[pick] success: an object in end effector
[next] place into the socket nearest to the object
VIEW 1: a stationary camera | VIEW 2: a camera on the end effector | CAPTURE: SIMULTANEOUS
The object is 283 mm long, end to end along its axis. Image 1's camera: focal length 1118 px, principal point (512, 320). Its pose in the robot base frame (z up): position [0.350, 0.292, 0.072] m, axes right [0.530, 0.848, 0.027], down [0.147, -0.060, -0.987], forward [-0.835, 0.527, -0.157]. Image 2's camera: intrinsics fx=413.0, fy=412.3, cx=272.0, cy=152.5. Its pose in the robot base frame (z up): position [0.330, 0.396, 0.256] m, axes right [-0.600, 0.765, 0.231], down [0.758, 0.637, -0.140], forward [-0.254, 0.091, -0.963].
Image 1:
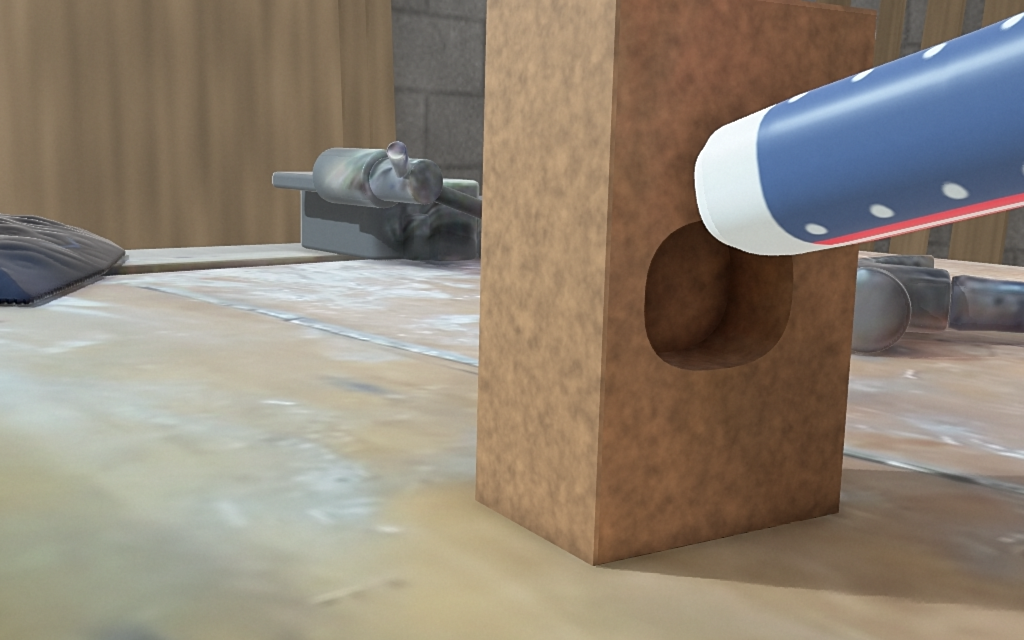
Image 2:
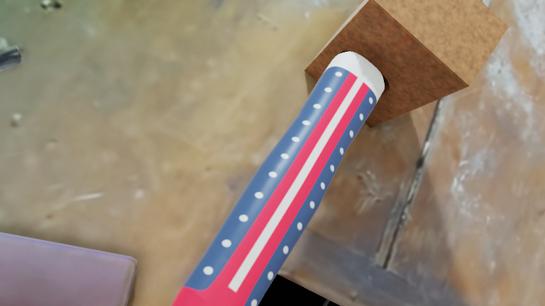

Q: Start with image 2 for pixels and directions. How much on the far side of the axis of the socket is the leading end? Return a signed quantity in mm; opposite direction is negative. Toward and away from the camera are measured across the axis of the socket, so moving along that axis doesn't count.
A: -19

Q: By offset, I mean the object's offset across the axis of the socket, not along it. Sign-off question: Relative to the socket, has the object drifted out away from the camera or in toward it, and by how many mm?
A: In toward the camera, 19 mm

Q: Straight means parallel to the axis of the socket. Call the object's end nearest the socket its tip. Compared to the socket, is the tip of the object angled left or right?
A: Left.

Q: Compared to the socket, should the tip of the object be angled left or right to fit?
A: Right.

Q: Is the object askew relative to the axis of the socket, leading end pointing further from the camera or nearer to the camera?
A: Further
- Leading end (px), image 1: (749, 194)
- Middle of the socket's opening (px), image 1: (722, 294)
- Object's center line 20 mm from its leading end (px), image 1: (844, 166)
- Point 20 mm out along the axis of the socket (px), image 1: (806, 310)
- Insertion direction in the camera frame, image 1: [-0.53, -0.15, 0.84]
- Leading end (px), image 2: (361, 70)
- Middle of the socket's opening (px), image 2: (362, 73)
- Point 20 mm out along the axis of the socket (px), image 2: (342, 98)
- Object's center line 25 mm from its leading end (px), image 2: (341, 101)
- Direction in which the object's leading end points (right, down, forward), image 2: [0.50, -0.71, 0.50]
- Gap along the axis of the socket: 10 mm
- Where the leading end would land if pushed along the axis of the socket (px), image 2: (371, 57)
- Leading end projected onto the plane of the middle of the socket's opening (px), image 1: (709, 191)
